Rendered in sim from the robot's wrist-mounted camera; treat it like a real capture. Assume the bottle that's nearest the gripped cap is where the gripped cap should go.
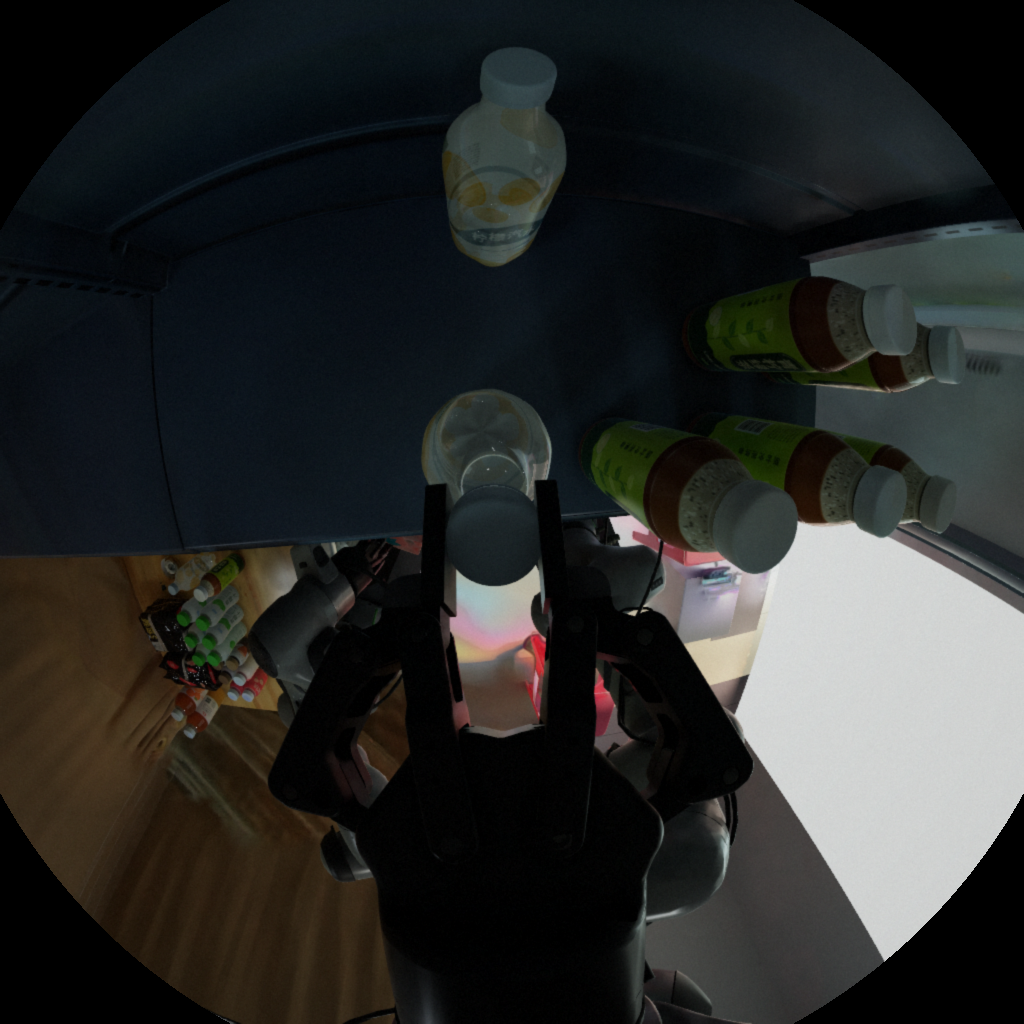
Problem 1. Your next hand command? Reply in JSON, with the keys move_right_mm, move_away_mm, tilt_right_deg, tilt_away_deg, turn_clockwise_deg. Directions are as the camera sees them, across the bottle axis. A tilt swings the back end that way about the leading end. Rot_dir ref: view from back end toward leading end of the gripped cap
{"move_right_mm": 1.7, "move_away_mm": -10.9, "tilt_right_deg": 3, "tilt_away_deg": 1, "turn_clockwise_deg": 0}
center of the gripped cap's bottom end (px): (494, 527)
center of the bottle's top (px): (493, 487)
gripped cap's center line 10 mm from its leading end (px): (494, 538)
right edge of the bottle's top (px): (529, 481)
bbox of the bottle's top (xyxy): [457, 451, 528, 520]
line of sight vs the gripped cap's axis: 20 deg
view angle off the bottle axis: 15 deg
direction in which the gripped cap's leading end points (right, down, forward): [-0.03, -0.30, 0.95]

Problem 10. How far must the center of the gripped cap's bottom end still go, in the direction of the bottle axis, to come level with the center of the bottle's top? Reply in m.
Unclear when looking along the axis: roughly 0.0080 to 0.0230 m. A look from the side would help.
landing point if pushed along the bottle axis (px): (493, 517)
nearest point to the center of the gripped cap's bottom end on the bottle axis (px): (494, 494)
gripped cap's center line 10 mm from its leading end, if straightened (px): (496, 538)
